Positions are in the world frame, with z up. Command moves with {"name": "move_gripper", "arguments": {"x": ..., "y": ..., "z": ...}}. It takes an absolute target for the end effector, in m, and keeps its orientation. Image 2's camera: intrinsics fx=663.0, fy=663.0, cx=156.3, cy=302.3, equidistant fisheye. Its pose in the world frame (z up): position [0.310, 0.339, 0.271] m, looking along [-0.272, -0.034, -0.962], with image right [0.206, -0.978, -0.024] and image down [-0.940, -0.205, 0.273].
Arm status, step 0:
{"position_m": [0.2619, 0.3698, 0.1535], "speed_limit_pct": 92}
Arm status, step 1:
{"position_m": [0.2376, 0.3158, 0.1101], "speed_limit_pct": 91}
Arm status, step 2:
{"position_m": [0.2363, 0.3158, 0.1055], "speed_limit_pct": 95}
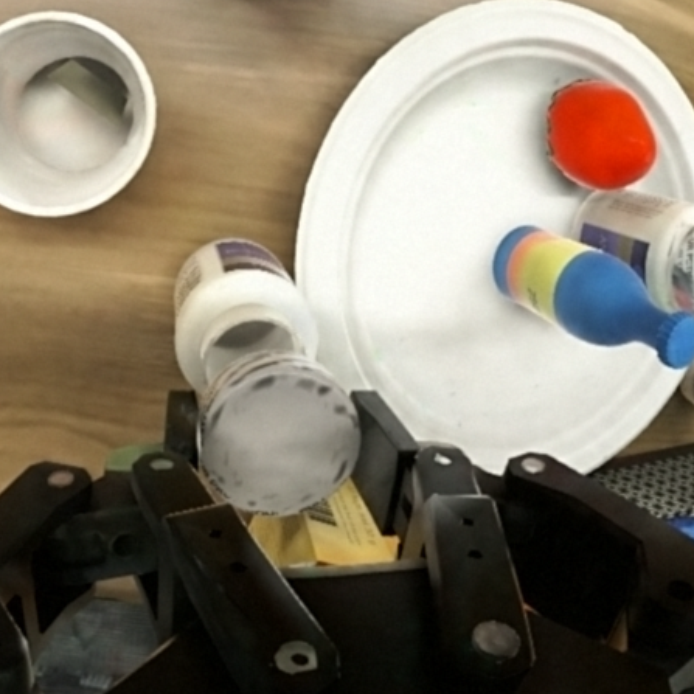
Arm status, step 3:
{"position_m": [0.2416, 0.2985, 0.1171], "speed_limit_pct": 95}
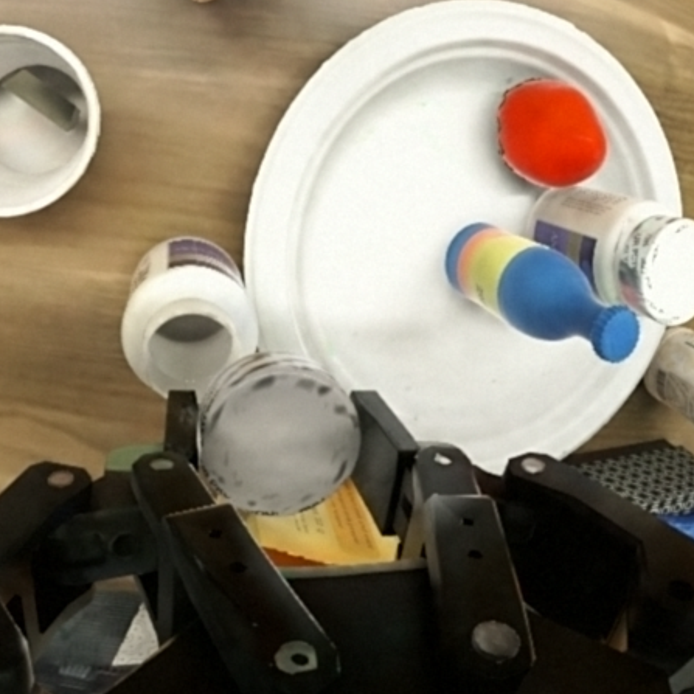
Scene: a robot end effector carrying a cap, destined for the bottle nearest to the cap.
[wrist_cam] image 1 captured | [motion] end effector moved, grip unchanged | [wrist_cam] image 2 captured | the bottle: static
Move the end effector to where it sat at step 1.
{"name": "move_gripper", "arguments": {"x": 0.2376, "y": 0.3158, "z": 0.1101}}
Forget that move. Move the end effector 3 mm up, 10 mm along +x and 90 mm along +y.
{"name": "move_gripper", "arguments": {"x": 0.2516, "y": 0.3885, "z": 0.1201}}
